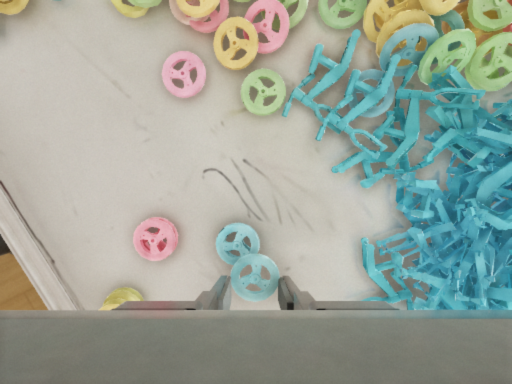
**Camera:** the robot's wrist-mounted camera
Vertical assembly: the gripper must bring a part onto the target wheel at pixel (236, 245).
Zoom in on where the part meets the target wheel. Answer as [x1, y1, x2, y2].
[180, 200, 330, 350]
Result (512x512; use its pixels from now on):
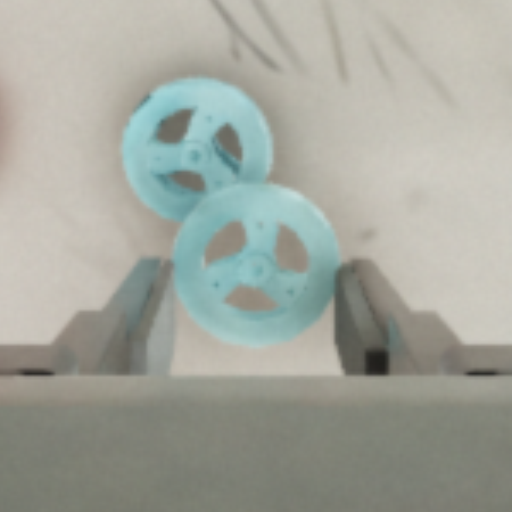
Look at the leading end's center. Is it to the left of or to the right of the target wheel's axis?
Right
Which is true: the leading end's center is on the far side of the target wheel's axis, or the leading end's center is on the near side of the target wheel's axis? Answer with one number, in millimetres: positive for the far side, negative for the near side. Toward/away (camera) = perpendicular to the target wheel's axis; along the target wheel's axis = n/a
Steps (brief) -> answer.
Leading end at (255, 258), target wheel at (194, 155)
Gap along the axis ≈ 14.4 mm
Pushed straight on, it lands at (260, 227)
Its miss has a component of 49.9 px to the far side
Scale that way ≈ 4.76 px/mm
Offset = 49.9 / 4.76 = 10.5 mm
Answer: 10.5
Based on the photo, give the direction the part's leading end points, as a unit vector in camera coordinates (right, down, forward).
[-0.01, -0.09, 1.00]
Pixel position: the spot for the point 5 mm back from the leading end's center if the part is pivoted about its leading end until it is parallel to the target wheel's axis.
(254, 271)
